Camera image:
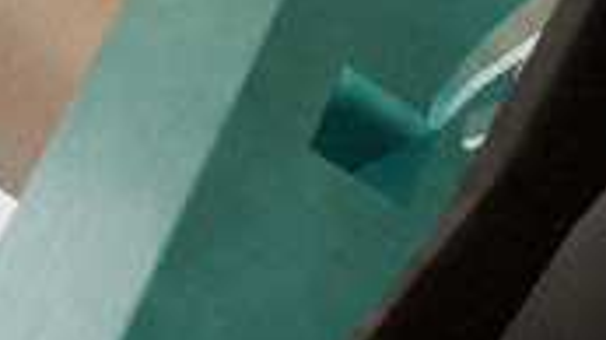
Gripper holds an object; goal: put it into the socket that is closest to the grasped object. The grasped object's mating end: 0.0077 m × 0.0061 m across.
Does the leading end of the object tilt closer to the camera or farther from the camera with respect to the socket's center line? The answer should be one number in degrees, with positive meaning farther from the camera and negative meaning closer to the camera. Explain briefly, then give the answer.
Leading end at (452, 124)
10 mm back along its center line: (521, 74)
If it were straight, that would be at (523, 87)
The difference has a component of 4.9 px farther from the camera
At about 9.9 px/mm, that's 4.9 / 9.9 = 0.5 mm
Its back end leans asin(0.5 / 10) = 3° that way, so its leading end points closer to the camera
Final answer: -3
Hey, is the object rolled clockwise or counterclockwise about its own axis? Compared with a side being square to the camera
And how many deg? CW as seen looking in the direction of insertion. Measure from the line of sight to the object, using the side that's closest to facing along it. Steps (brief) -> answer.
Across its leading end, its midline runs from (427, 111) to (476, 137)
Square to the camera, that would run from (435, 100) to (469, 147)
So it's rolled about 32° counterclockwise
Final answer: counterclockwise, 32°
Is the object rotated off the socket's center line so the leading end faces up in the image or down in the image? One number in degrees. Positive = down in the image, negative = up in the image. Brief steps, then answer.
Leading end at (452, 124)
10 mm back along its center line: (521, 74)
If it were straight, that would be at (523, 87)
The difference has a component of 12.2 px up in the image
At about 12.79 px/mm, that's 12.2 / 12.79 = 1.0 mm
Its back end leans asin(1.0 / 10) = 6° that way, so its leading end points down in the image
Final answer: 6
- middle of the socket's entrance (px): (375, 137)
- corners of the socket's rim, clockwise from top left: (344, 64), (440, 127), (406, 210), (308, 148)
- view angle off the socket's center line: 36°
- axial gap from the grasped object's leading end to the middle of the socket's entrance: 10.1 mm
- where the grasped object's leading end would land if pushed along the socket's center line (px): (385, 159)
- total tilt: 6°
